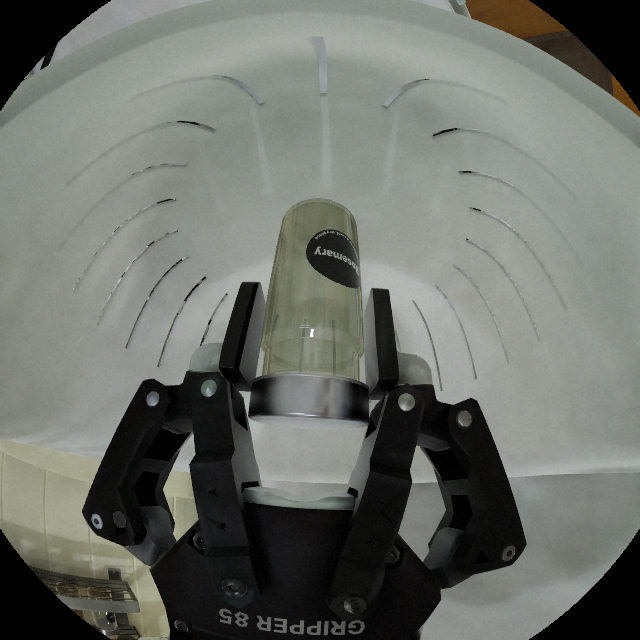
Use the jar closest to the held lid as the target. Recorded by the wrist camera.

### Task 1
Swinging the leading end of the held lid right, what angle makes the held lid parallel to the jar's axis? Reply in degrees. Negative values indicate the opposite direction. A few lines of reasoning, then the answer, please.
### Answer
Leading end at (310, 389)
10 mm back along its center line: (308, 415)
If it were straight, that would be at (309, 415)
The difference has a component of 0.1 px left
At about 2.71 px/mm, that's 0.1 / 2.71 = 0.0 mm
Its tail end leans asin(0.0 / 10) = 0° that way
Answer: 0
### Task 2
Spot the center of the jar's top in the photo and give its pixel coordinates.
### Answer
(310, 384)
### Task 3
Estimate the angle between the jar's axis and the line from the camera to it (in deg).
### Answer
75°
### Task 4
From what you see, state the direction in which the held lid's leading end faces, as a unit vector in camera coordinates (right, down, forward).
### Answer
[0.04, -0.88, 0.48]
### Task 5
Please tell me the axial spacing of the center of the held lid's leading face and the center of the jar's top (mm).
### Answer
2.3 mm
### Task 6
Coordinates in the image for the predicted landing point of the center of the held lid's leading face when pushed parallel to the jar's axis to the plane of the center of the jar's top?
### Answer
(310, 383)
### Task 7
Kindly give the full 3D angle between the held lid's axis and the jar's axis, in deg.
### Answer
1°
